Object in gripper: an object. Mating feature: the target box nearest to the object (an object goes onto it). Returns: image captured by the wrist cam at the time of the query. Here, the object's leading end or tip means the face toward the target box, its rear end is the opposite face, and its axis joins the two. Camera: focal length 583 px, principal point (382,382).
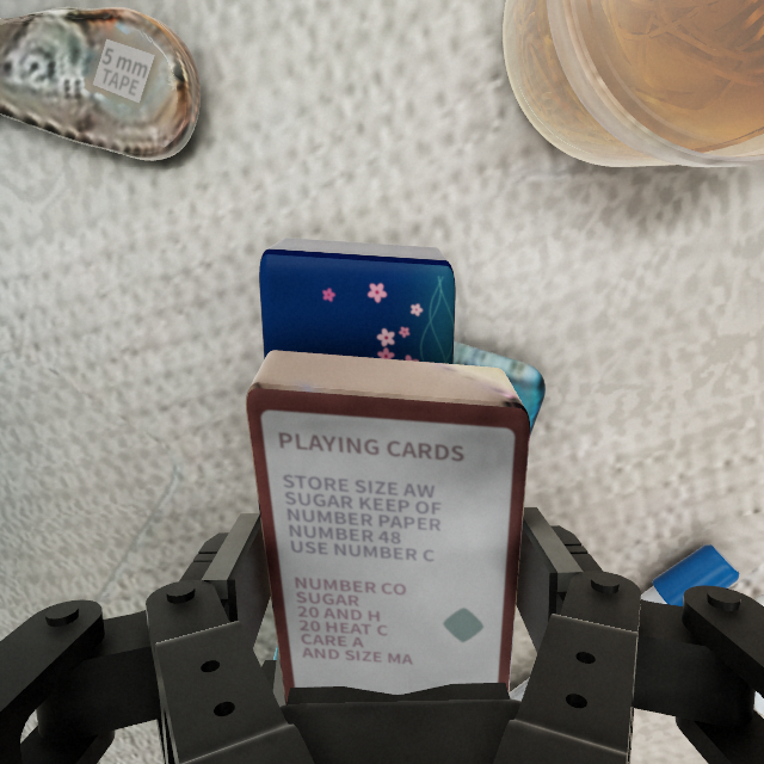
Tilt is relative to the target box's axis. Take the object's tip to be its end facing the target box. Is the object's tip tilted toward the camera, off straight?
Yes.
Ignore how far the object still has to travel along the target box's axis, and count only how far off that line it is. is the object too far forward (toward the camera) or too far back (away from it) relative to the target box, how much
too far forward, 5.0 mm
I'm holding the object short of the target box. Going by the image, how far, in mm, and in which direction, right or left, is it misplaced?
8.6 mm, right
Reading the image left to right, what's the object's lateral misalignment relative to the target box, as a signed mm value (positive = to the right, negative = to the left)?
+8.6 mm
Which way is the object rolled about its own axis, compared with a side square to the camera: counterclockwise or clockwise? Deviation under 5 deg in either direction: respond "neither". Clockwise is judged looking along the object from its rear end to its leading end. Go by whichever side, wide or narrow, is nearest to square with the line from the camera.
neither
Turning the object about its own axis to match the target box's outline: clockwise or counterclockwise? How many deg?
Clockwise, 1 deg
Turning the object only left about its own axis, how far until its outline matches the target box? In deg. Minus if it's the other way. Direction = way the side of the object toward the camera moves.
-1
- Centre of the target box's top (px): (360,537)
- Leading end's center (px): (388,552)
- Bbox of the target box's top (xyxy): [258, 257, 452, 741]
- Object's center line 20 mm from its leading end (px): (390,604)
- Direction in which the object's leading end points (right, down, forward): [-0.01, -0.37, 0.93]
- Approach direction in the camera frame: [0.02, -0.33, 0.94]
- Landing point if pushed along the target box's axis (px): (388,524)
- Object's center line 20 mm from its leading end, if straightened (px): (388,601)
